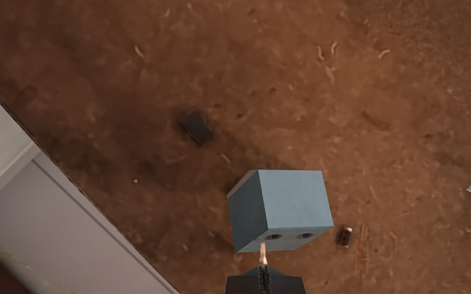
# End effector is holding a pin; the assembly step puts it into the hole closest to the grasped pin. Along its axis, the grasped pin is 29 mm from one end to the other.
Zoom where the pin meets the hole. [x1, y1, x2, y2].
[210, 194, 310, 294]
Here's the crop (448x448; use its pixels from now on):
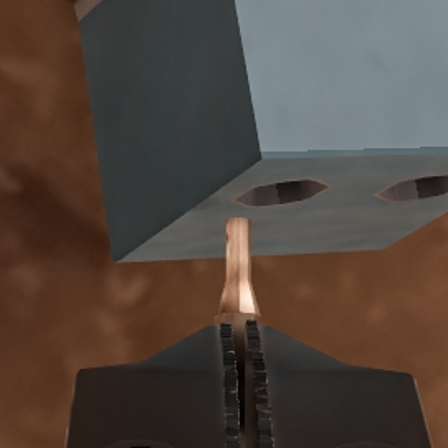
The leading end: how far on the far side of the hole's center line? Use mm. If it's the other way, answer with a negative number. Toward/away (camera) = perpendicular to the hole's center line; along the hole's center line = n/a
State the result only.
-3.0
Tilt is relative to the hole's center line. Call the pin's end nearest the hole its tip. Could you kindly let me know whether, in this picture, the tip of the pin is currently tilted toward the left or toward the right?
The tip is tilted toward the right.
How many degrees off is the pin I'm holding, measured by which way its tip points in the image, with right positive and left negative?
9°
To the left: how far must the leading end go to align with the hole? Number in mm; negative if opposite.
-4.6
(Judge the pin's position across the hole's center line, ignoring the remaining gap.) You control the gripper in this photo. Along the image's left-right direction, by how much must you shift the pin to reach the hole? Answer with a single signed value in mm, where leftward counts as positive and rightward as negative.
-4.6 mm
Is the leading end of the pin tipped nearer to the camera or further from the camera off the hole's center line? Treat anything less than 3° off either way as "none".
none
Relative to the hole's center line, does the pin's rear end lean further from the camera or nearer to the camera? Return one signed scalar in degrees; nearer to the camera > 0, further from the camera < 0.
1
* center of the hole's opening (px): (281, 193)
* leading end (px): (238, 220)
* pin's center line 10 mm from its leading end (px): (238, 322)
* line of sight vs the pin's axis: 76°
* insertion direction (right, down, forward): [-0.14, -0.90, 0.40]
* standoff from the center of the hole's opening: 2.7 mm
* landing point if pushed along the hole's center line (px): (233, 193)
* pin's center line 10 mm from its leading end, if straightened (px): (255, 321)
